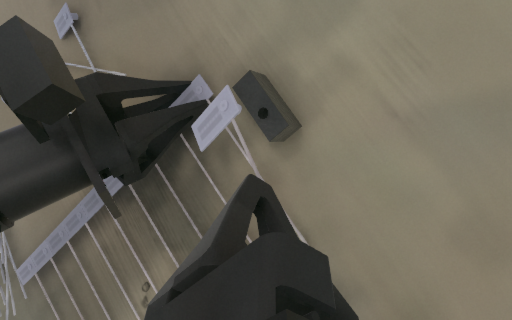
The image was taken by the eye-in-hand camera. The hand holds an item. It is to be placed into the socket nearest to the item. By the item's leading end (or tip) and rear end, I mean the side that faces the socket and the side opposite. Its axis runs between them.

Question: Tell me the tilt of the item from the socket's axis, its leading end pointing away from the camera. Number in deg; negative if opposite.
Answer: -15.6
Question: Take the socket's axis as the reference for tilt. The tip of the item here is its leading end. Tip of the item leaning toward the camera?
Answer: Yes
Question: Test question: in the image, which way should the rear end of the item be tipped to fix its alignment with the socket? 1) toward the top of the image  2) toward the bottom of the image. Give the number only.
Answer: 2
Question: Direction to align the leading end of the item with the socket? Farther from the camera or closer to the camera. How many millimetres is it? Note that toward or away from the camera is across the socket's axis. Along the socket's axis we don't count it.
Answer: 0.1 mm farther
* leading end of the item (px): (238, 109)
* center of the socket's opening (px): (263, 113)
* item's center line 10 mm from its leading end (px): (225, 106)
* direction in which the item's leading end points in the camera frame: [0.67, 0.09, 0.73]
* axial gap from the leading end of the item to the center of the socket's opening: 33.2 mm
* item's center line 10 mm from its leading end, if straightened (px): (229, 108)
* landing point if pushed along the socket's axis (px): (263, 112)
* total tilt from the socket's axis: 16.6°
